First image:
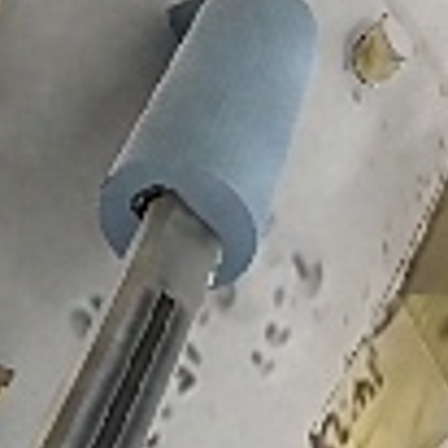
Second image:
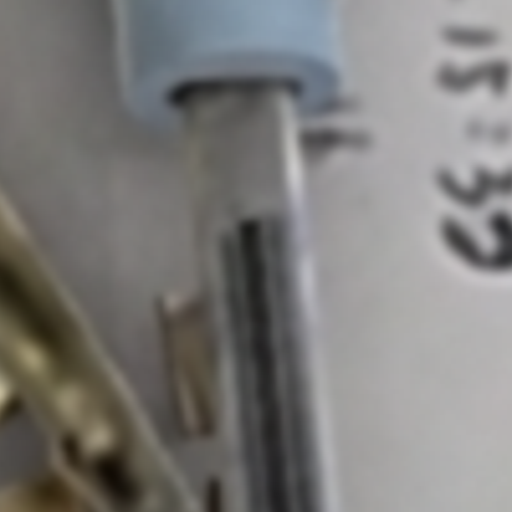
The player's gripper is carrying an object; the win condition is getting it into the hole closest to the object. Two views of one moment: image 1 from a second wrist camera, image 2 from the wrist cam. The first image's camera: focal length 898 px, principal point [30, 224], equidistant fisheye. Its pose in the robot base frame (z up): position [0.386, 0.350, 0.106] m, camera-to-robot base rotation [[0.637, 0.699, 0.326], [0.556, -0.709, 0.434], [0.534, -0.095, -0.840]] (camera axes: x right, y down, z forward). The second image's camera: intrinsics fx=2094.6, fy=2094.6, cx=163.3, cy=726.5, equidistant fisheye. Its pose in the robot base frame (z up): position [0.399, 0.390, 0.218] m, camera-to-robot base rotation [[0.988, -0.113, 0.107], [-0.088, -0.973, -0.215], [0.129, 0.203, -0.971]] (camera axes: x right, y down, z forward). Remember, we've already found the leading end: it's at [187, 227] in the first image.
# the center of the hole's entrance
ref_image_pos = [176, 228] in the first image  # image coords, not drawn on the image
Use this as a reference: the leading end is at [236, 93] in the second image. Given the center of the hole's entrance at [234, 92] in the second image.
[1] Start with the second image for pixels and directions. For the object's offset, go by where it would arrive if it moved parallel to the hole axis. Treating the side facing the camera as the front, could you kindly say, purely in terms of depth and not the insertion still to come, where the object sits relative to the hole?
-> In front of it
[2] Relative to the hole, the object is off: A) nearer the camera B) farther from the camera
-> A
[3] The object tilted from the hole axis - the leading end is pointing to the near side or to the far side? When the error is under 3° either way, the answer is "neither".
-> neither
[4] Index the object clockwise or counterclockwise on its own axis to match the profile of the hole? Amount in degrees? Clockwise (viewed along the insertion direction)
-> 11.1° clockwise
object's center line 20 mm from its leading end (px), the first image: [132, 351]
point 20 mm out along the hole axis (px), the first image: [122, 349]
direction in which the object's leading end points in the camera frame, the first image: [0.40, -0.63, 0.67]
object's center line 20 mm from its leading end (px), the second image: [258, 300]
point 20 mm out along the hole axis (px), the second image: [255, 296]
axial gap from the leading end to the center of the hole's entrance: 1.0 mm
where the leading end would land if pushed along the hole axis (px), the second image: [235, 83]
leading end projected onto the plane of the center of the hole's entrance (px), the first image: [189, 222]
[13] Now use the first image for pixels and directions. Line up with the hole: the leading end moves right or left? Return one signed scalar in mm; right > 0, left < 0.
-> -1.1
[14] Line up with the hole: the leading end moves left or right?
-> left
